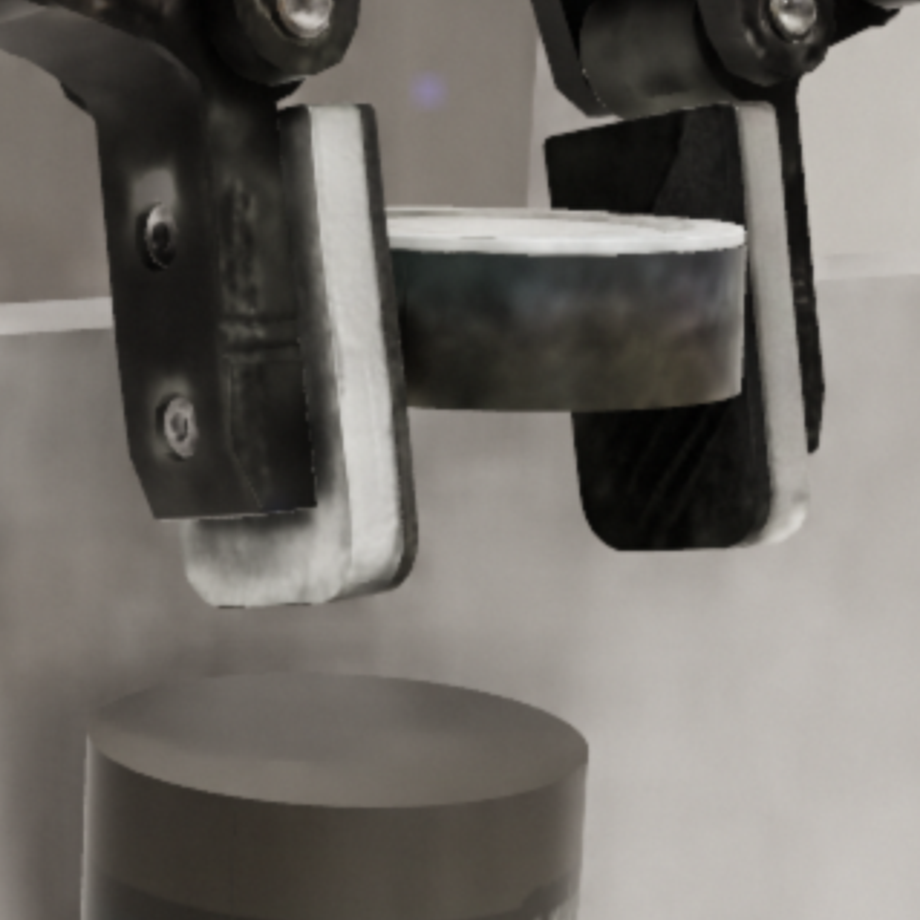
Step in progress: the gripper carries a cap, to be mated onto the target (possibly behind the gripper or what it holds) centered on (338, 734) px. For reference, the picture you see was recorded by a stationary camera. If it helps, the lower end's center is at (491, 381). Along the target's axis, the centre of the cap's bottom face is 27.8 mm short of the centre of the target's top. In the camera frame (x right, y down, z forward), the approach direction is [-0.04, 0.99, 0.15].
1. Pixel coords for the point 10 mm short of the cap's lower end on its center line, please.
(494, 258)
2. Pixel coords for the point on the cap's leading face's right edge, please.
(740, 387)
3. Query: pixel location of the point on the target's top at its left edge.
(85, 721)
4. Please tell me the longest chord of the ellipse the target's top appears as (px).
499 px
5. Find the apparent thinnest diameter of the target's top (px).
132 px
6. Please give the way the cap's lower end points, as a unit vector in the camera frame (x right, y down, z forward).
[-0.02, 0.99, 0.11]
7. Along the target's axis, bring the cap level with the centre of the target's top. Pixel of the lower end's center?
(474, 714)
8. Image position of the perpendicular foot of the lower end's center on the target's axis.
(353, 391)
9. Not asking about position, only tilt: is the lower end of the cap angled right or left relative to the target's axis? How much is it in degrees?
right, 1.5°
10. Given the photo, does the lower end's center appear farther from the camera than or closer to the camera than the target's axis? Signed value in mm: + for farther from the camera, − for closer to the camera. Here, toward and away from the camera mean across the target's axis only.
8.3
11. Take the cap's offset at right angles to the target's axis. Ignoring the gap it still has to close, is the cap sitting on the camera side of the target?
No
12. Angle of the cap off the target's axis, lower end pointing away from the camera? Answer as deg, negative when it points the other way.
-2.5
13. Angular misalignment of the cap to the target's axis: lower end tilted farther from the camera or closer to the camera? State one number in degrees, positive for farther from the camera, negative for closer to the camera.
-2.5
